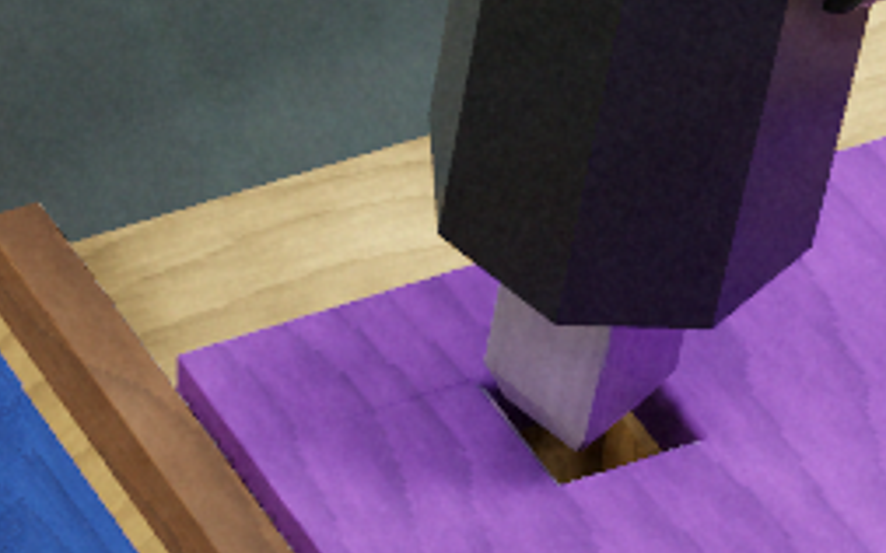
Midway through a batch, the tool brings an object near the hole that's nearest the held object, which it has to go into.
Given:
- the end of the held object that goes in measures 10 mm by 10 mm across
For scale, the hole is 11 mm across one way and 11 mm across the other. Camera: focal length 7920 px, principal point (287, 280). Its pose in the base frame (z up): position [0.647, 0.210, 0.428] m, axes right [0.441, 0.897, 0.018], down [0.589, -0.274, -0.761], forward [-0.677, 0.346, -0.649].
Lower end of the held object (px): (572, 399)
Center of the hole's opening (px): (591, 407)
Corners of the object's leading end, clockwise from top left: (493, 397), (567, 336), (652, 402), (578, 463)
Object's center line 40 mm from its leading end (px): (651, 31)
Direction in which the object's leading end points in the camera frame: [-0.11, 0.63, 0.77]
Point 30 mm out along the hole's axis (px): (610, 81)
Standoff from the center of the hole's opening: 1.6 mm
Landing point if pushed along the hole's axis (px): (571, 415)
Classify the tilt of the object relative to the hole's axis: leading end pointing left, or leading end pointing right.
Left
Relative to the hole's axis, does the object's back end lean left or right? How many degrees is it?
Right, 6°
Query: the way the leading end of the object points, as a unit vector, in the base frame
[-0.19, 0.00, -0.98]
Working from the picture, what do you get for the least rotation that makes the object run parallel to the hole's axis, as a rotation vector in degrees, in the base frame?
[0, -11, 0]
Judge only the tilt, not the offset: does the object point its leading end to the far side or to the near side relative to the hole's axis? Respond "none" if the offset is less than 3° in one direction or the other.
Far side
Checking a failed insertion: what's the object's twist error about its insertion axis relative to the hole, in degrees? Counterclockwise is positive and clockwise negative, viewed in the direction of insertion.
22°
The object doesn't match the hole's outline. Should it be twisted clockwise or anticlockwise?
clockwise
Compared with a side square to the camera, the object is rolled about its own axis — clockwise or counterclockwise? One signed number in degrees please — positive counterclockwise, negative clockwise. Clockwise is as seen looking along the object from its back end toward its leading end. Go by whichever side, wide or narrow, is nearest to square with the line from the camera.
-32
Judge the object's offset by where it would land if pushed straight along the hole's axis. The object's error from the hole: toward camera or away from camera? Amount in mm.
Toward camera, 1.0 mm.
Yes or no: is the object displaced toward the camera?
Yes
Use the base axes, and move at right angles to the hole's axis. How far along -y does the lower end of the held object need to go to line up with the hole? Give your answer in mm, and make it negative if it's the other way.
-1.7
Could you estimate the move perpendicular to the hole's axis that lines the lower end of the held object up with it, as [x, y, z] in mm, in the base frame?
[-0.2, 1.7, 0.0]
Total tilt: 11°
